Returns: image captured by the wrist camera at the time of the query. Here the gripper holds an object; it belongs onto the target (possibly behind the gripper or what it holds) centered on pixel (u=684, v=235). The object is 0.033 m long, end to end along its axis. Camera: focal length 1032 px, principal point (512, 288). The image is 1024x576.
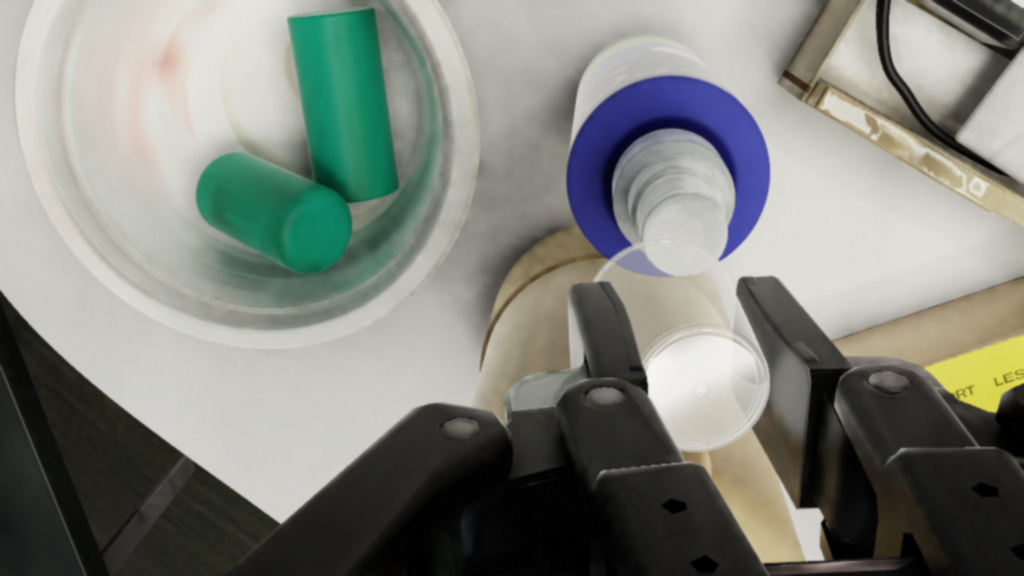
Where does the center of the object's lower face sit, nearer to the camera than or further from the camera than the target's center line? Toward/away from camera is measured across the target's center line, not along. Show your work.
Leading end at (660, 311), target at (684, 235)
Gap along the axis ≈ 27.1 mm
Pushed straight on, it lands at (652, 266)
Its miss has a component of 22.9 px further from the camera
Scale that way ≈ 4.73 px/mm
Offset = 22.9 / 4.73 = 4.8 mm
So: Further
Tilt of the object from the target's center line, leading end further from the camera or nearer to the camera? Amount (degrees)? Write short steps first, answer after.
Leading end at (660, 311)
30 mm back along its center line: (696, 381)
If it were straight, that would be at (671, 378)
The difference has a component of 8.8 px further from the camera
At about 6.09 px/mm, that's 8.8 / 6.09 = 1.4 mm
Its rear end leans asin(1.4 / 30) = 3° that way, so its leading end points nearer to the camera
So: Nearer, 3°
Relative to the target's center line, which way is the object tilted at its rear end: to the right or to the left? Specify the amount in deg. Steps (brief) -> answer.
Leading end at (660, 311)
30 mm back along its center line: (696, 381)
If it were straight, that would be at (671, 378)
The difference has a component of 23.8 px to the right
At about 6.67 px/mm, that's 23.8 / 6.67 = 3.6 mm
Its rear end leans asin(3.6 / 30) = 7° that way, so its leading end points to the left
So: Right, 7°
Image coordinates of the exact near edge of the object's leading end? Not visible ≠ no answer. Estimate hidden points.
(643, 240)
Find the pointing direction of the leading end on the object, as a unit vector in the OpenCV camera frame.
[-0.05, -0.33, 0.94]
